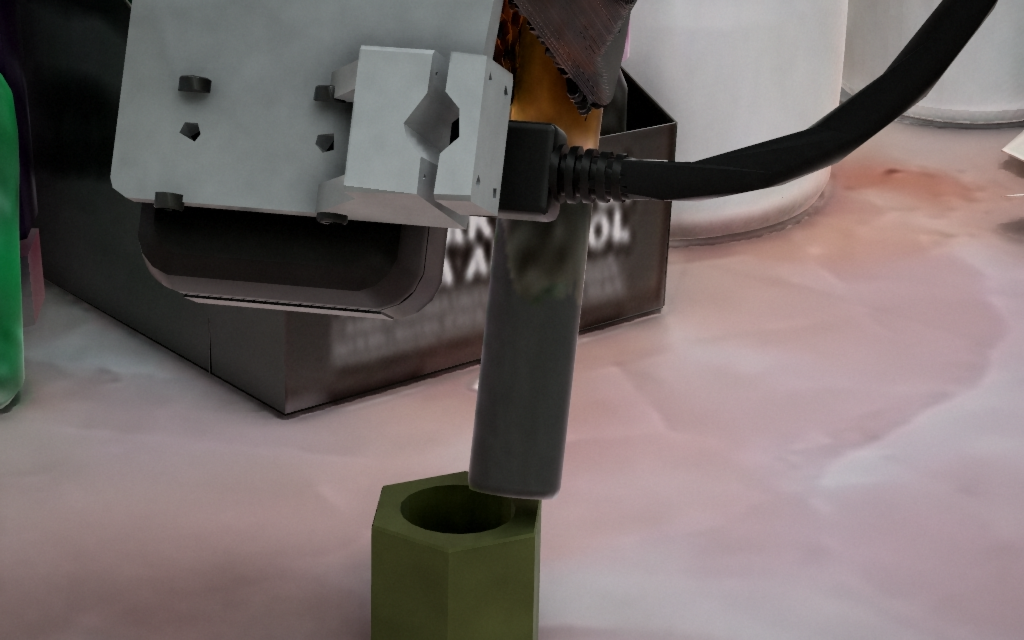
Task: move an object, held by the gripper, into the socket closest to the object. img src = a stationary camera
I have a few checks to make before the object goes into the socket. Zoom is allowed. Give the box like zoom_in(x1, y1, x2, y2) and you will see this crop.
zoom_in(190, 70, 760, 640)
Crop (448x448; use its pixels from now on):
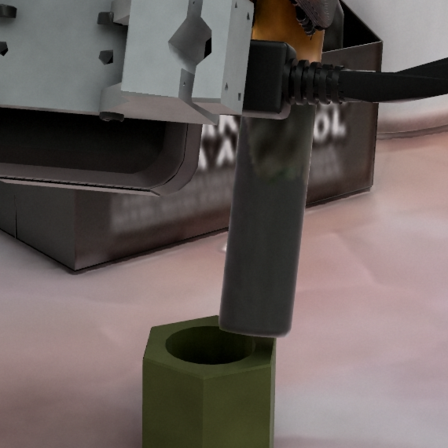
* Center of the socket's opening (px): [210, 345]
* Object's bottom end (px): [254, 332]
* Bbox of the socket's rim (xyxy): [164, 325, 255, 364]
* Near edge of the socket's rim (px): [209, 364]
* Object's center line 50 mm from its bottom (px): [279, 108]
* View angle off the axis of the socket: 65°
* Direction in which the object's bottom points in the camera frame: [-0.11, 0.99, 0.06]
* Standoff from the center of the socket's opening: 4.8 mm
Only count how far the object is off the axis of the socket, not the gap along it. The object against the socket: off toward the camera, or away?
toward the camera
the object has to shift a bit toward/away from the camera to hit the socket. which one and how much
away, 3.2 mm
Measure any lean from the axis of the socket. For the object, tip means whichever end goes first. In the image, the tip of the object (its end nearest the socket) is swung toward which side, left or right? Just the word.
left
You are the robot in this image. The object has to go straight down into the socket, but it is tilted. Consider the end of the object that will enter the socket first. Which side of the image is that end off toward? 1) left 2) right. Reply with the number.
1
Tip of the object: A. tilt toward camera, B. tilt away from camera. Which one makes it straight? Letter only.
B
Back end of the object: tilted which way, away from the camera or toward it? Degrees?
Away from the camera, 19°
